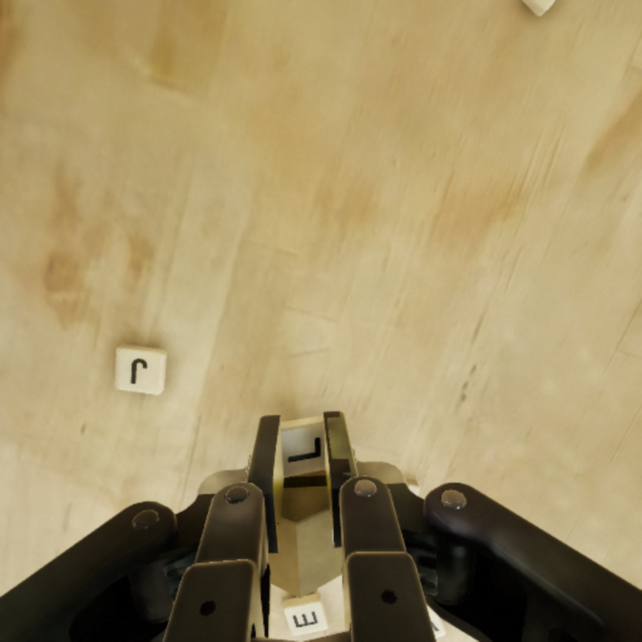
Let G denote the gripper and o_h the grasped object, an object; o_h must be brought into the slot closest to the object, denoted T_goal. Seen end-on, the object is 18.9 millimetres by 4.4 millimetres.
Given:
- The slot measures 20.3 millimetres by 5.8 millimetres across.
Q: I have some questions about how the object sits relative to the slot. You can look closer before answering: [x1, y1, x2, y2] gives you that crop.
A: [250, 390, 390, 530]
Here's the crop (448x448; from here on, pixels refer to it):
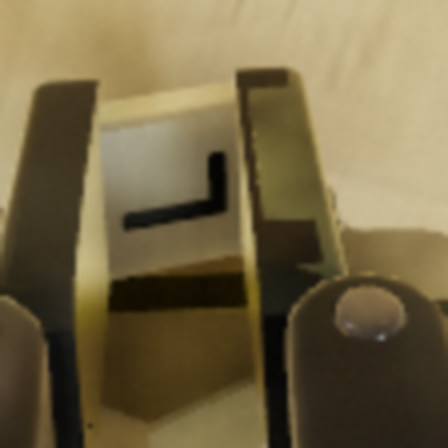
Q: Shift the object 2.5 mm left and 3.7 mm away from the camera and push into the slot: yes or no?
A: No. That move goes the wrong way. Turn the object 14 deg clockwise, as seen from its rear end. Shift the object 2.5 mm left and 3.7 mm toward the camera. Then guide it straight in.
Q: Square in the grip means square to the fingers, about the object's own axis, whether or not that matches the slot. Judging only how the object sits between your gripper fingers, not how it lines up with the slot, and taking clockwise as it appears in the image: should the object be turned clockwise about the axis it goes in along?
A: Yes
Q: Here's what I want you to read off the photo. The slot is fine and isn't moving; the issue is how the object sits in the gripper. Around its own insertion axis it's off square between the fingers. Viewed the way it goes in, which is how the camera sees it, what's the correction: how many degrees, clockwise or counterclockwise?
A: 14 degrees clockwise
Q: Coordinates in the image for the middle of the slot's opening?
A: (155, 293)
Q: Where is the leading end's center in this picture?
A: (176, 257)
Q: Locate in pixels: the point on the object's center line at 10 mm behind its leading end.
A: (172, 176)
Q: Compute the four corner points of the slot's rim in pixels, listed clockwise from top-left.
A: (63, 279), (250, 272), (252, 307), (57, 315)
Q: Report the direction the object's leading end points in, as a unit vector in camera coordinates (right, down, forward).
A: [0.04, 0.97, 0.25]
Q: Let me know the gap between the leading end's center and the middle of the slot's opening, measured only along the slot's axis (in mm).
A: 1.5
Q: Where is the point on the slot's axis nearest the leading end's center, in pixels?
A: (155, 281)
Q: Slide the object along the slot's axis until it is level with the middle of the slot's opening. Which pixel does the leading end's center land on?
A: (177, 269)
